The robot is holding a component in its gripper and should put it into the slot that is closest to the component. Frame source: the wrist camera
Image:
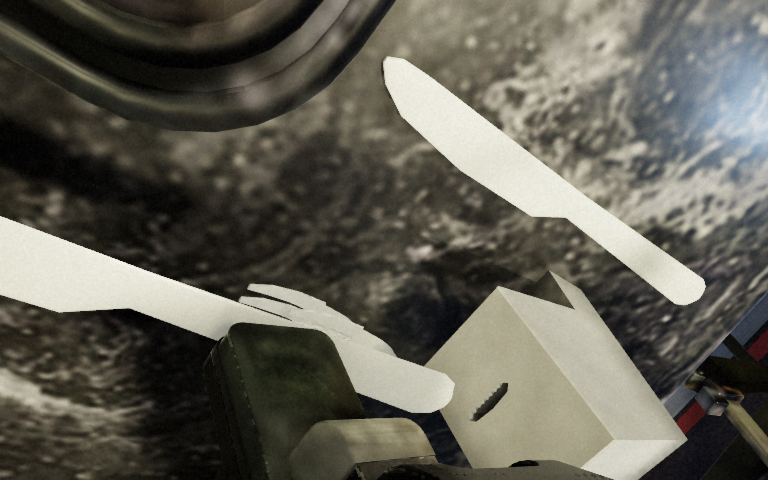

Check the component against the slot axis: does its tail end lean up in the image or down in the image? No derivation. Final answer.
Up
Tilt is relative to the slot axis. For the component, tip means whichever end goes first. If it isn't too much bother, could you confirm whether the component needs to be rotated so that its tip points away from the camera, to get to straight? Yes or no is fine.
Yes
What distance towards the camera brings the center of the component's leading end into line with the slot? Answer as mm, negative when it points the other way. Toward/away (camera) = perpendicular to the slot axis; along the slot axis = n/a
-3.8
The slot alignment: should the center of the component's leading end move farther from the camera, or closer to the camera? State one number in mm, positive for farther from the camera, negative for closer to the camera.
3.8
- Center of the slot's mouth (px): (489, 403)
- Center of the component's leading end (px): (447, 400)
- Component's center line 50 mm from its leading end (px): (232, 329)
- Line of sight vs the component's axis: 56°
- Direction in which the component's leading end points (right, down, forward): [0.85, 0.37, 0.38]
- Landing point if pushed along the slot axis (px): (502, 404)
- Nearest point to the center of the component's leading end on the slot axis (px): (434, 399)
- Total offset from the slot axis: 3.8 mm
